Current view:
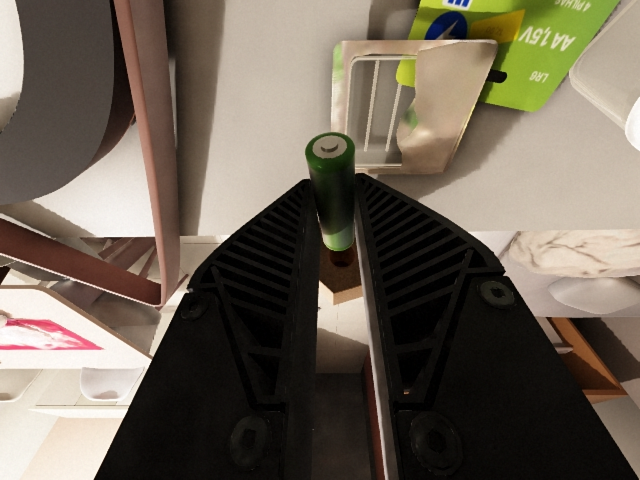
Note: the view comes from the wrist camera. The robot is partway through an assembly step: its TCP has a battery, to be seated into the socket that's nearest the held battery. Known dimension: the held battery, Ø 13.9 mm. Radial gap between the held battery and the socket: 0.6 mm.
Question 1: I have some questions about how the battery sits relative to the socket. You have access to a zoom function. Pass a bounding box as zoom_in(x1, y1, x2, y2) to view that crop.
zoom_in(220, 90, 430, 300)
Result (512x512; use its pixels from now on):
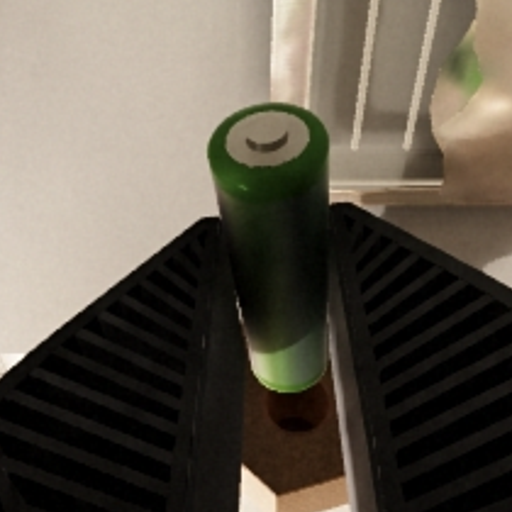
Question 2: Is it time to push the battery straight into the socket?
No. Swing the battery's rear end 4 deg right and 5 deg to the near side, pivoting on its leading end. Shift the battery 0.2 cm right and 0.6 cm to the far side. Then slide it straight in.
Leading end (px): (289, 361)
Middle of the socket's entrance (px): (297, 402)
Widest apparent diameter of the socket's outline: 63 px
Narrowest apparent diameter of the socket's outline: 58 px
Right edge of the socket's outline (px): (328, 404)
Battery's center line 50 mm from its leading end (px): (266, 130)
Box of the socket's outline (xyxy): [266, 374, 328, 432]
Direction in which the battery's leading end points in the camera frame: [0.12, 0.51, 0.85]
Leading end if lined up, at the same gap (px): (302, 336)
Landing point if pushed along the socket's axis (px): (287, 423)
